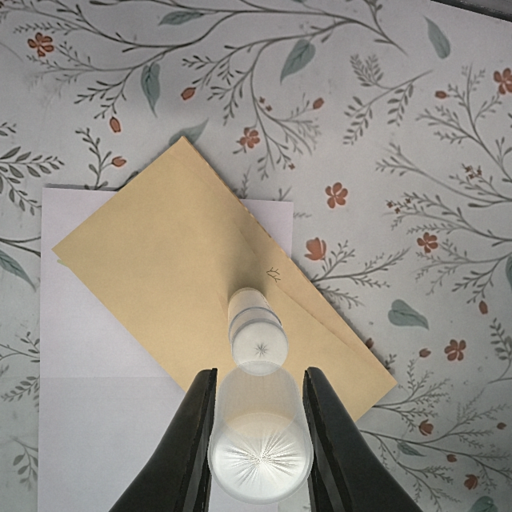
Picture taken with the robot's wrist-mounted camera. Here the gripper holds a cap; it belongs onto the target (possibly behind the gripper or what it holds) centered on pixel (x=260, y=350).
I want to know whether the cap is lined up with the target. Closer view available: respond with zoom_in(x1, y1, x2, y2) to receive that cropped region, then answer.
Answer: zoom_in(170, 312, 370, 512)
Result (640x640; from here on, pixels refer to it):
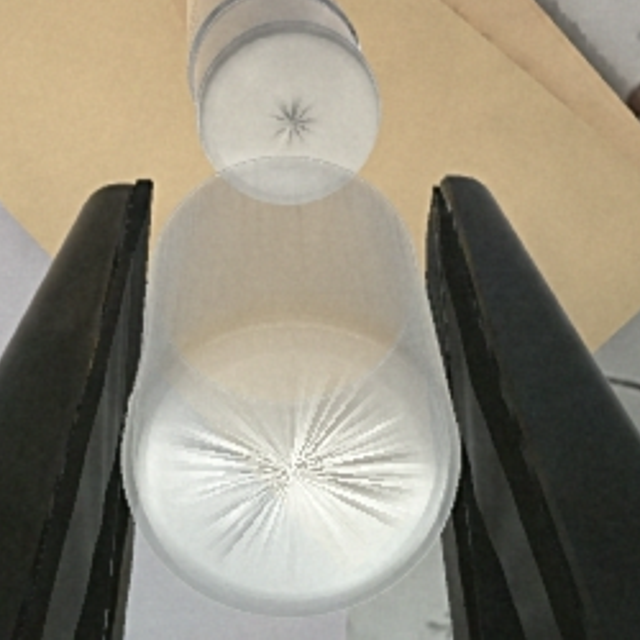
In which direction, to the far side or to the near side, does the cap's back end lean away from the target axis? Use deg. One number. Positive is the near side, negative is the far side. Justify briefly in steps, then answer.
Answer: Leading end at (284, 283)
20 mm back along its center line: (290, 424)
If it were straight, that would be at (307, 401)
The difference has a component of 18.5 px to the far side
At about 12.39 px/mm, that's 18.5 / 12.39 = 1.5 mm
Its back end leans asin(1.5 / 20) = 4° that way, so its leading end points to the near side
So: -4
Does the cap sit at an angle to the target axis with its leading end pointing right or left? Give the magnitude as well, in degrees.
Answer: Right, 5°
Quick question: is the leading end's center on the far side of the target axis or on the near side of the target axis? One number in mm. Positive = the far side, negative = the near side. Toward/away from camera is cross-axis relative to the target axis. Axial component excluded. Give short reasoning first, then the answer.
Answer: Leading end at (284, 283), target at (292, 122)
Gap along the axis ≈ 29.8 mm
Pushed straight on, it lands at (263, 171)
Its miss has a component of 40.3 px to the far side
Scale that way ≈ 8.0 px/mm
Offset = 40.3 / 8.0 = 5.0 mm
So: 5.0
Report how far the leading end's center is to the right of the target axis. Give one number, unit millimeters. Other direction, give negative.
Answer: -4.9
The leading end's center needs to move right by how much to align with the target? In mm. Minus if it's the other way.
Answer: 4.9
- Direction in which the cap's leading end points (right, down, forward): [-0.01, -0.14, 0.99]
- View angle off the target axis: 19°
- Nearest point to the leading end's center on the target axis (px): (322, 219)
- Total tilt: 7°
